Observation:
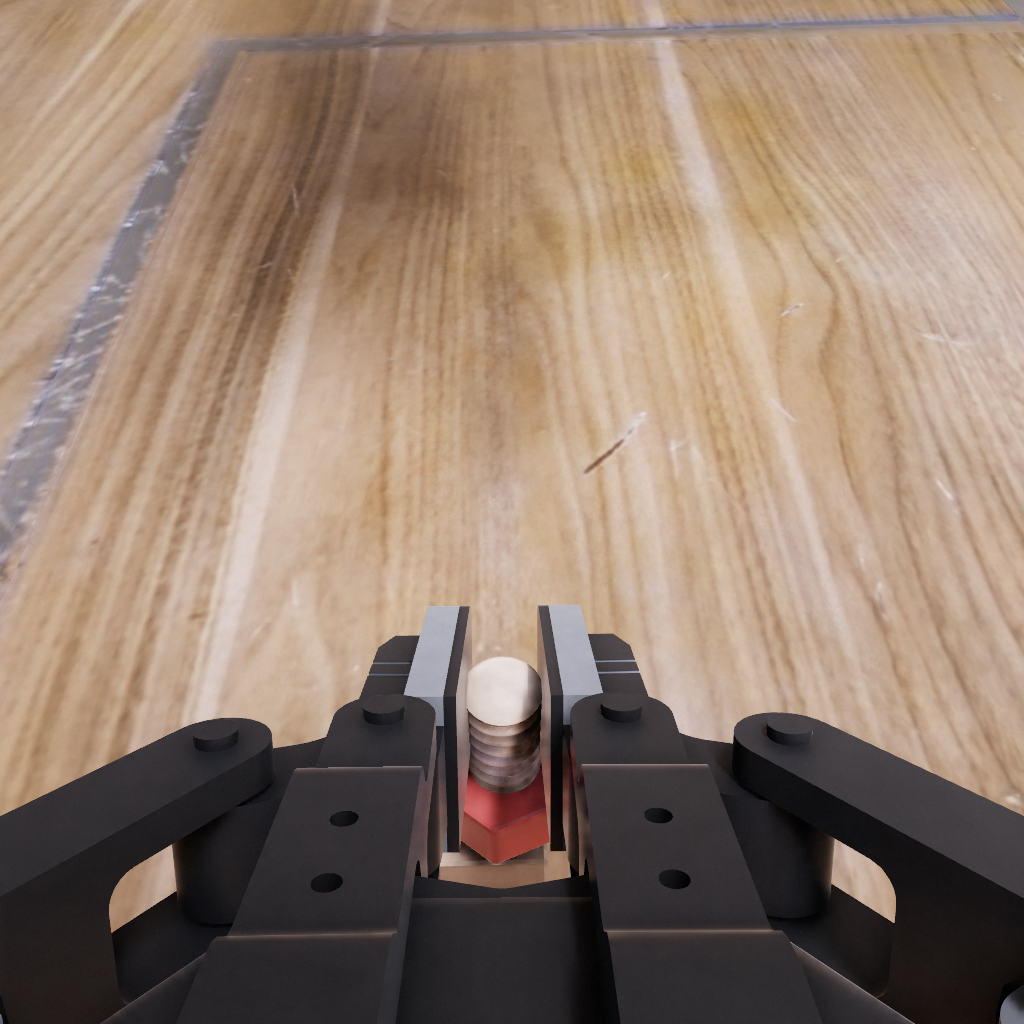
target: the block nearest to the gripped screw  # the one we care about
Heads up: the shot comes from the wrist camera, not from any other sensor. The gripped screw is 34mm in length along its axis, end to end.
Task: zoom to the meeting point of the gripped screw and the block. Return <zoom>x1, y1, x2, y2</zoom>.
<zoom>280, 490, 740, 950</zoom>
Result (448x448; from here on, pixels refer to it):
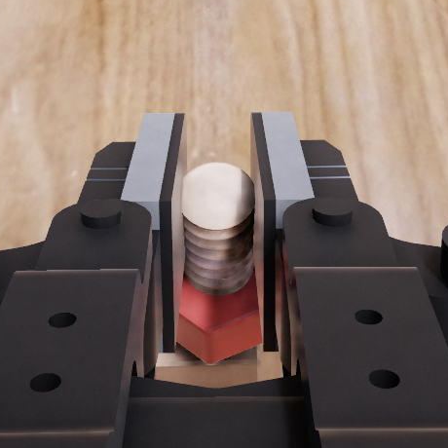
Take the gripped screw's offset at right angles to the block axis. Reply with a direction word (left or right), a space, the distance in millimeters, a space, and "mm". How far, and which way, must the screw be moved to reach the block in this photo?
left 7.2 mm
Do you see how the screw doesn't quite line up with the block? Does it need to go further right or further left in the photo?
It needs to go further left.
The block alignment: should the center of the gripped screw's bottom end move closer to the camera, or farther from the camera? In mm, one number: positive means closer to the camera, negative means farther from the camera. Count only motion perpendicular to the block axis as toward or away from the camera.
-5.4
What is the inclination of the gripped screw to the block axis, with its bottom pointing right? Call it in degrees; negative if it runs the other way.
-1
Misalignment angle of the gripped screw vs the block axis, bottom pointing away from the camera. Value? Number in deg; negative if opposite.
1
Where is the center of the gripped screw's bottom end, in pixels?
(218, 297)
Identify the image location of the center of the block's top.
(177, 287)
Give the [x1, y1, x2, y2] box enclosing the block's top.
[89, 215, 261, 367]
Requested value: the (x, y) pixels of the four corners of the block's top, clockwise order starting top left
(102, 219), (255, 215), (261, 362), (89, 367)
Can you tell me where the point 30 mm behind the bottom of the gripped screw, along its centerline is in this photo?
(216, 205)
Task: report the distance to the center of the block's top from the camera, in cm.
18.3 cm
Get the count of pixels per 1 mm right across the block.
5.4
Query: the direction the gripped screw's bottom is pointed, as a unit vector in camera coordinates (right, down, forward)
[0.00, 0.69, 0.72]
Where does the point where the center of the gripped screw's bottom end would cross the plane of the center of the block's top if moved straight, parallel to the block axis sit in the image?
(219, 309)
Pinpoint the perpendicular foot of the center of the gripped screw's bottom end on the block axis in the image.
(175, 275)
